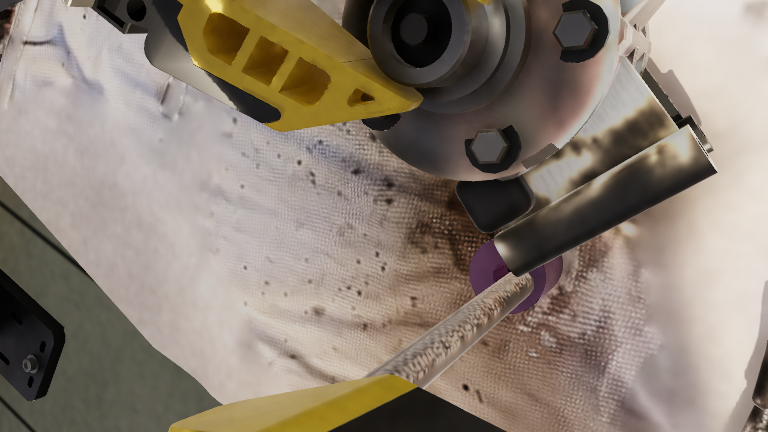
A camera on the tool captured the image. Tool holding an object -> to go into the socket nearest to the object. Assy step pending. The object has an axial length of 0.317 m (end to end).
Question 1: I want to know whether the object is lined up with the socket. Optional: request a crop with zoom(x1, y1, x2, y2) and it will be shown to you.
zoom(460, 210, 600, 350)
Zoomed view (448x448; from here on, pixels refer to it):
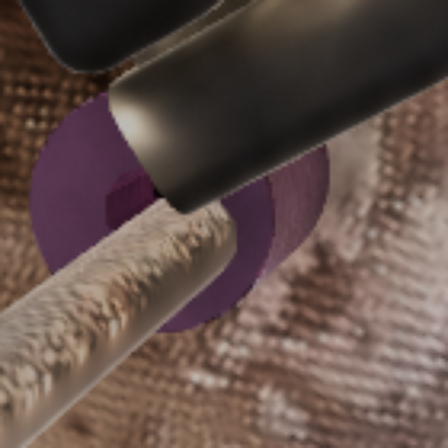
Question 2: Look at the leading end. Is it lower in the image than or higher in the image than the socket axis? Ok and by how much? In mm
higher, 2.5 mm
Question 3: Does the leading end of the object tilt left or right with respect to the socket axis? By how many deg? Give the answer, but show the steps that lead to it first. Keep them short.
Leading end at (195, 232)
50 mm back along its center line: (66, 336)
If it were straight, that would be at (80, 314)
The difference has a component of 14.6 px left
At about 9.05 px/mm, that's 14.6 / 9.05 = 1.6 mm
Its rear end leans asin(1.6 / 50) = 2° that way, so its leading end points right
Answer: right, 2°
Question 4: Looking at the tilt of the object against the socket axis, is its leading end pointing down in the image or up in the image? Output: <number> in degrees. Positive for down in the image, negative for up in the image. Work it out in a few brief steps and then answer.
Leading end at (195, 232)
50 mm back along its center line: (66, 336)
If it were straight, that would be at (80, 314)
The difference has a component of 22.9 px down in the image
At about 9.14 px/mm, that's 22.9 / 9.14 = 2.5 mm
Its rear end leans asin(2.5 / 50) = 3° that way, so its leading end points up in the image
Answer: -3
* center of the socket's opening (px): (147, 210)
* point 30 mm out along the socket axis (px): (86, 249)
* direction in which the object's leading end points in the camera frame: [0.47, -0.13, 0.87]
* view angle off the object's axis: 21°
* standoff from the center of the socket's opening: 25.4 mm
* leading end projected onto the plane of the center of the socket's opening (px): (239, 200)
